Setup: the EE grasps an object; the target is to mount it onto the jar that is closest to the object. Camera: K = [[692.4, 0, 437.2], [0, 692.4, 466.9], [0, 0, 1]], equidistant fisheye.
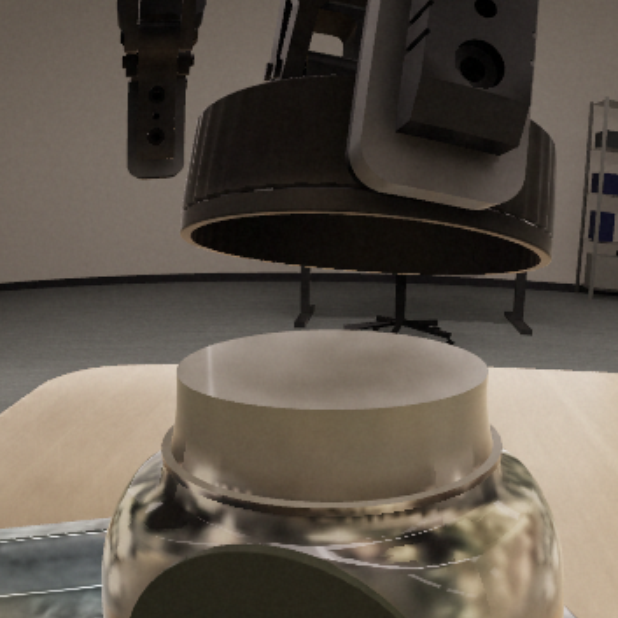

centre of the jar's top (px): (332,361)
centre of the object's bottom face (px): (365,250)
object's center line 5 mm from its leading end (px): (367,222)
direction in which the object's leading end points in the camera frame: [-0.08, 0.99, 0.15]
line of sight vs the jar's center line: 76°
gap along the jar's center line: 19.6 mm
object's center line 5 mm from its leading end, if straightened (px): (366,221)
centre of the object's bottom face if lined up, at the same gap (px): (334,250)

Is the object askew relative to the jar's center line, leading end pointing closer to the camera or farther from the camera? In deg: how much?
14° closer

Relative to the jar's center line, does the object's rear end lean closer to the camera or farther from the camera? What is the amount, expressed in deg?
14° farther

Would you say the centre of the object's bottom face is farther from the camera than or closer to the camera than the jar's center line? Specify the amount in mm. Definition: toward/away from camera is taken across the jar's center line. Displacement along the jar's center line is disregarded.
0.9 mm farther

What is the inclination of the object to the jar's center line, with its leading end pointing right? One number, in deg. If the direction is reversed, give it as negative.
-3

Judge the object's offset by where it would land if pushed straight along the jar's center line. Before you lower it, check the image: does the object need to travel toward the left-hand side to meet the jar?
Yes
